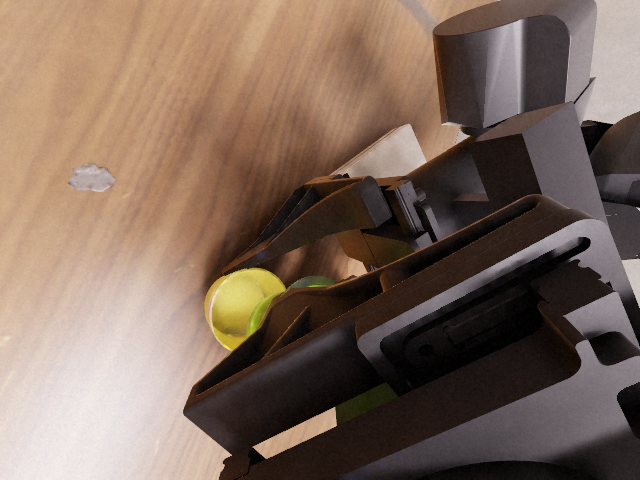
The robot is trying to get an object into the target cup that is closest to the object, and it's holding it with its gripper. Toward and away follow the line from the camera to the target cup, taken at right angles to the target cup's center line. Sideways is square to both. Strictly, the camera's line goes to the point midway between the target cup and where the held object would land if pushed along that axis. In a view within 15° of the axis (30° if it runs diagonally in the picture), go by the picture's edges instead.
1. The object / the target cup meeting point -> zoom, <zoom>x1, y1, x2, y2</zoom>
<zoom>180, 230, 350, 400</zoom>
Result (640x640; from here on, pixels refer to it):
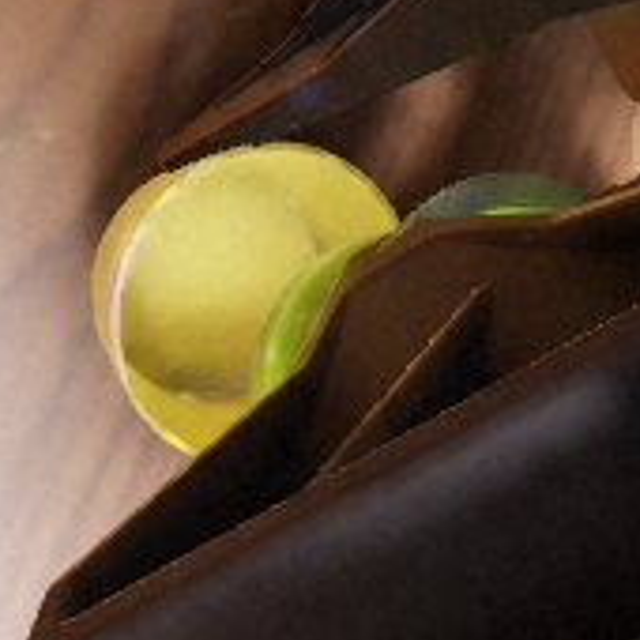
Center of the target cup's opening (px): [271, 303]
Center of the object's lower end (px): [367, 373]
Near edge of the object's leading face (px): [258, 328]
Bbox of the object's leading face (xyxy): [248, 238, 472, 512]
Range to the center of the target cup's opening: 22.8 cm
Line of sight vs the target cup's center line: 25°
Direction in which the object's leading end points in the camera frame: [-0.65, 0.11, 0.75]
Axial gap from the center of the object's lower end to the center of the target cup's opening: 26 mm
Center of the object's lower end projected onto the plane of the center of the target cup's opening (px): [294, 342]
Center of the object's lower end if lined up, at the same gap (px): [342, 330]

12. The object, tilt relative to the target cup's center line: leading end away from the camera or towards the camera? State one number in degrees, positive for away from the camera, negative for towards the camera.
-4

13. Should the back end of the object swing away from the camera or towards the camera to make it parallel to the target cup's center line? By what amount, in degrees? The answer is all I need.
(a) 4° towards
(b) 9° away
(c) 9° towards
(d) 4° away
a

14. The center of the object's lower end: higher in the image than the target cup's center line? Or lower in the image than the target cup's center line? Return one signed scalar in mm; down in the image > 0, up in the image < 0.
+4

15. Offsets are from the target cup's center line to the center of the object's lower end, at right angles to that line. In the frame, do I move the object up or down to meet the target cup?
up

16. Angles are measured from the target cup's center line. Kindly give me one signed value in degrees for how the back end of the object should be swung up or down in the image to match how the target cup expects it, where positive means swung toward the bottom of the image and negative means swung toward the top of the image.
+8°

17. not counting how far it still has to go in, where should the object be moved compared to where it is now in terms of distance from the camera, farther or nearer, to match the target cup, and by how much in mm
nearer, 6 mm
